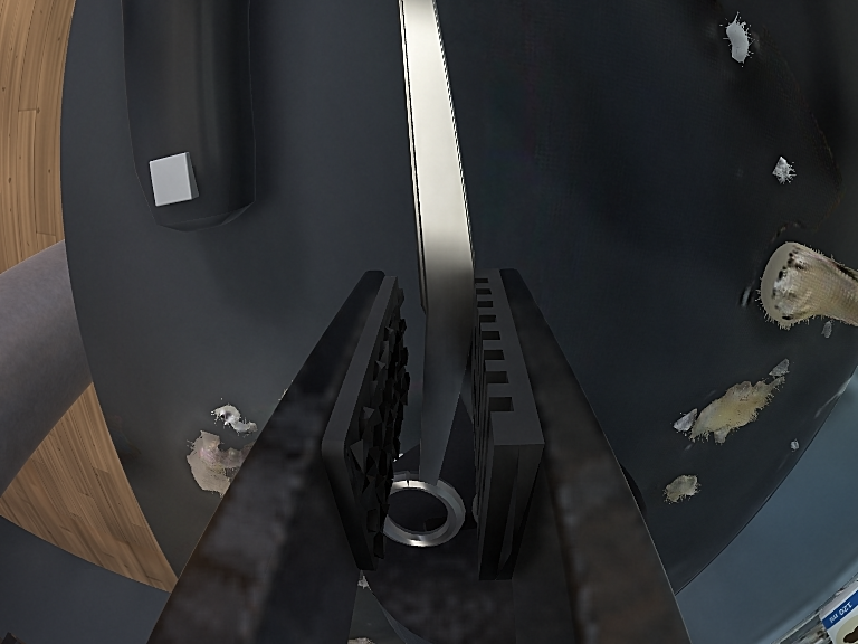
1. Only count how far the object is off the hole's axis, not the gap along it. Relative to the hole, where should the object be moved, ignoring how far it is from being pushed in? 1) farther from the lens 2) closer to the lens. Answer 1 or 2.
1
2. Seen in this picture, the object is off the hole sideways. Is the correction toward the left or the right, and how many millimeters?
Toward the right, 9.7 mm
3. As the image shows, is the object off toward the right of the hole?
No
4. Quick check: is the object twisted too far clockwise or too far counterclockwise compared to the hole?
clockwise
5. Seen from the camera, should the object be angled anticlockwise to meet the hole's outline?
Yes
